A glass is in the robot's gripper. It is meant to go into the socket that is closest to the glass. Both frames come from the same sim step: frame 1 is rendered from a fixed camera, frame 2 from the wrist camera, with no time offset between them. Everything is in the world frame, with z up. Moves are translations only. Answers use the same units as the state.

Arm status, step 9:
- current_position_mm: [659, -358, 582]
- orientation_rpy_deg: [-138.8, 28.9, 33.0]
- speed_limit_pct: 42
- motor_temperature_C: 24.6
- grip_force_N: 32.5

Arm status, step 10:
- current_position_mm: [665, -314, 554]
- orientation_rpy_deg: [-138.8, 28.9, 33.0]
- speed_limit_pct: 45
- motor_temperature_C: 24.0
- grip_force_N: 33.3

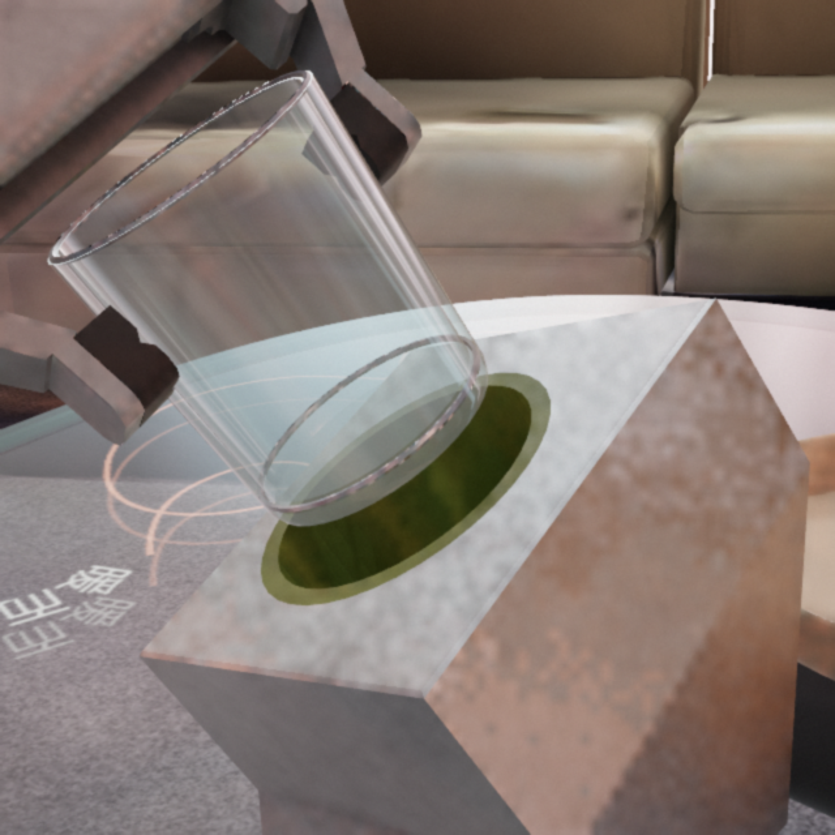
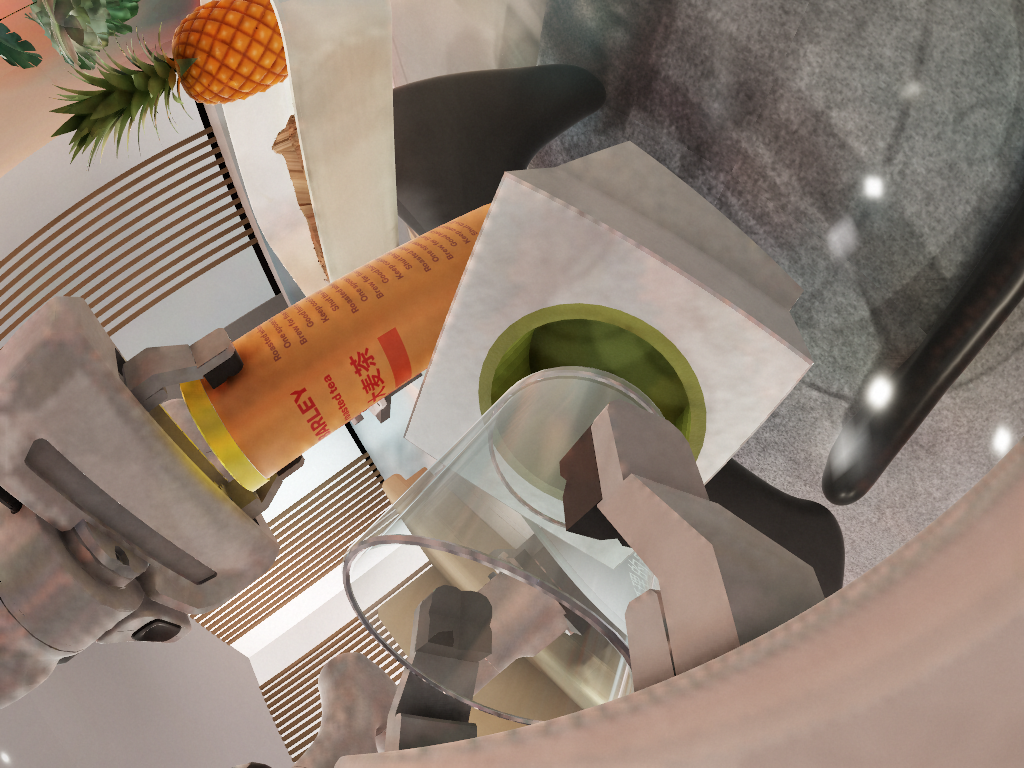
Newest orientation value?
[-138.8, 28.9, 33.0]

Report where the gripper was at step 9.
[659, -358, 582]
